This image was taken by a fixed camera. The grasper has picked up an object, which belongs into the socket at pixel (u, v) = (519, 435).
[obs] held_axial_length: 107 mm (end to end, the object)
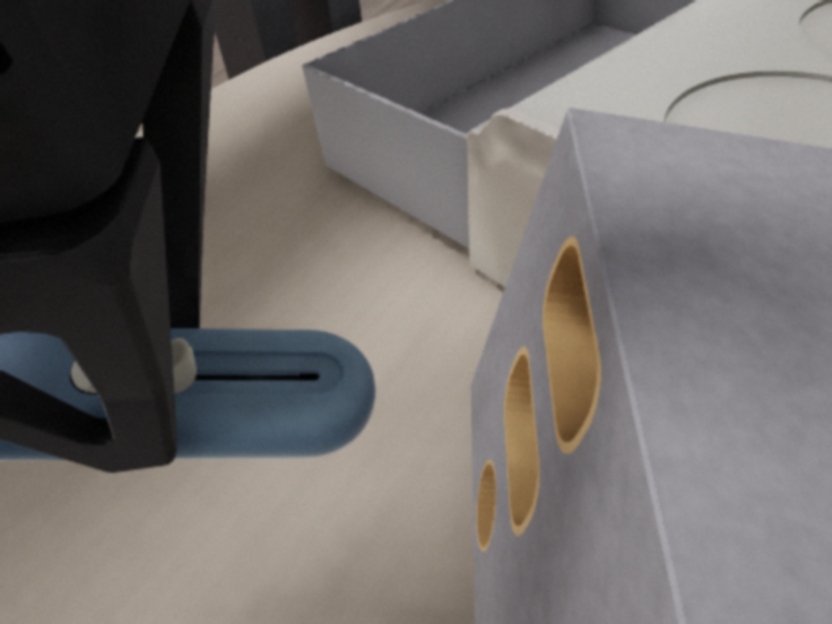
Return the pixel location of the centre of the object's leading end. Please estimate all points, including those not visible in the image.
x=375, y=391

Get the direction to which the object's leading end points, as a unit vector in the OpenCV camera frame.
[0.99, 0.02, 0.13]

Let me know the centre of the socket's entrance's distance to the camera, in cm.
13.9 cm

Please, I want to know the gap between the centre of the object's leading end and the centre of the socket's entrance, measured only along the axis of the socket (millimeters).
30 mm

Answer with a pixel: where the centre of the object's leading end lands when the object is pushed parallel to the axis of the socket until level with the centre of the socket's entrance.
x=504, y=406

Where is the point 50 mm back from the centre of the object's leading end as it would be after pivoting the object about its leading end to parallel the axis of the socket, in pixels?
x=152, y=364

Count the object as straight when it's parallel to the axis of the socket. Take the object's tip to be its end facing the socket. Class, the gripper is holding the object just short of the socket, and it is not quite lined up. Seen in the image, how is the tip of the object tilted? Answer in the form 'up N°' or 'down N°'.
up 7°

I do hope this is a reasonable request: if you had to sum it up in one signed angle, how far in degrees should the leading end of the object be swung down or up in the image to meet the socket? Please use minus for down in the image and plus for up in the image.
-7°

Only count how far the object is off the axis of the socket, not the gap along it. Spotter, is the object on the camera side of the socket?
No

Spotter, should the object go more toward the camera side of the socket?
Yes

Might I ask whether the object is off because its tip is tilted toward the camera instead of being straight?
No

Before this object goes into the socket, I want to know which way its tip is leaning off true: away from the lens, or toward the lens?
Away from the lens
